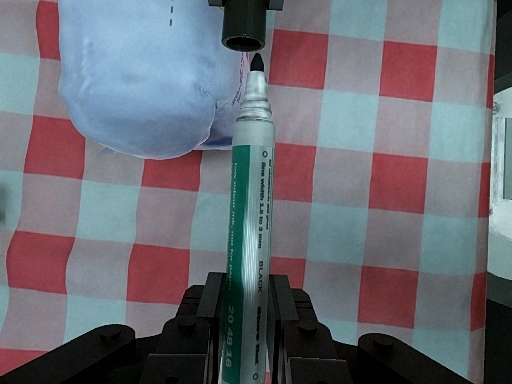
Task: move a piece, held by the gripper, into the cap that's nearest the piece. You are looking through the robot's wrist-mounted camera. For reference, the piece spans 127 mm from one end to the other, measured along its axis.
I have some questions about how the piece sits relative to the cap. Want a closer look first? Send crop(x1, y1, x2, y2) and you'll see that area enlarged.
crop(200, 0, 320, 120)
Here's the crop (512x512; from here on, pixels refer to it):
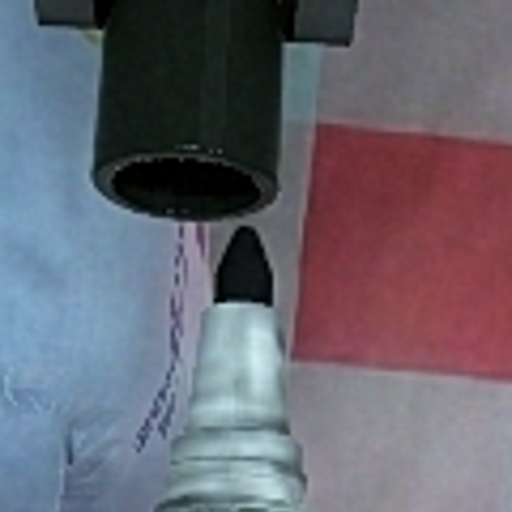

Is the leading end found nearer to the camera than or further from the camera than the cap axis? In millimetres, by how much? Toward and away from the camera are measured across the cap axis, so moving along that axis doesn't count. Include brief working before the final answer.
Leading end at (246, 228), cap at (185, 188)
Gap along the axis ≈ 2.5 mm
Pushed straight in, it lands at (247, 200)
Its miss has a component of 8.3 px further from the camera
Scale that way ≈ 4.25 px/mm
Offset = 8.3 / 4.25 = 2.0 mm
=> Further, 2.0 mm

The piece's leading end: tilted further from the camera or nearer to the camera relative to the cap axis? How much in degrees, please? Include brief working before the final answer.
If it were straight, the piece would be seen about 71° from end-on
It's seen about 70° from end-on
Its tail end leans 71 - 70 = 1° nearer to the camera, so its leading end points further from the camera
=> Further, 1°
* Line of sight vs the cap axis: 70°
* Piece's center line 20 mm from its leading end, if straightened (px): (234, 456)
